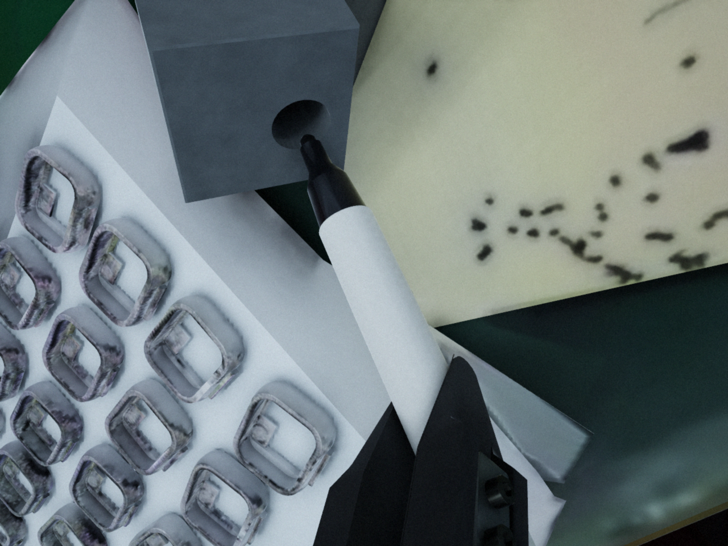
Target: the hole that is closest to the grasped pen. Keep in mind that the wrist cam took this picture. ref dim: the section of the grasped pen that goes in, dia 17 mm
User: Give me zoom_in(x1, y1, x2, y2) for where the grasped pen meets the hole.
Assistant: zoom_in(170, 50, 440, 320)
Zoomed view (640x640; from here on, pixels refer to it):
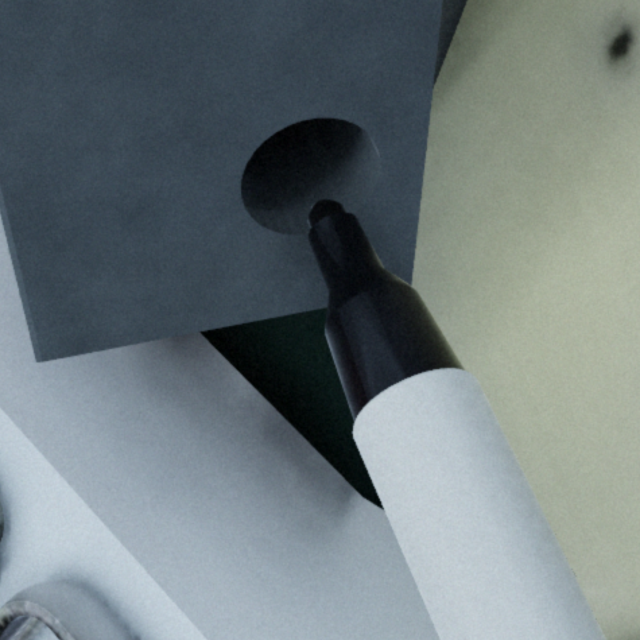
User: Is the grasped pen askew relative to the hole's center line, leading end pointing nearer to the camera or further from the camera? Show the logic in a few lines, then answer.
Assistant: If it were straight, the grasped pen would be seen about 45° from end-on
It's seen about 55° from end-on
Its rear end leans 55 - 45 = 10° further from the camera, so its leading end points nearer to the camera
Final answer: nearer
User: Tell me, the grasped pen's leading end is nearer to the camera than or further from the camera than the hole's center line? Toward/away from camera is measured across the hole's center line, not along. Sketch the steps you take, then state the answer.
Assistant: Leading end at (320, 203), hole at (311, 178)
Gap along the axis ≈ 0.9 mm
Pushed straight in, it lands at (318, 198)
Its miss has a component of 20.8 px further from the camera
Scale that way ≈ 5.71 px/mm
Offset = 20.8 / 5.71 = 3.6 mm
Final answer: further
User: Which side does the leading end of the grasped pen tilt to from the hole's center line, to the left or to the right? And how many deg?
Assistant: 0 degrees
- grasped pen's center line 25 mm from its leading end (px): (391, 357)
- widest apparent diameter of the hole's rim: 145 px
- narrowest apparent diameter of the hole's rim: 109 px
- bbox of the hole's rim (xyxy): [240, 118, 380, 234]
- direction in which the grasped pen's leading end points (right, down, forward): [-0.39, -0.86, 0.33]
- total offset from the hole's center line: 3.7 mm
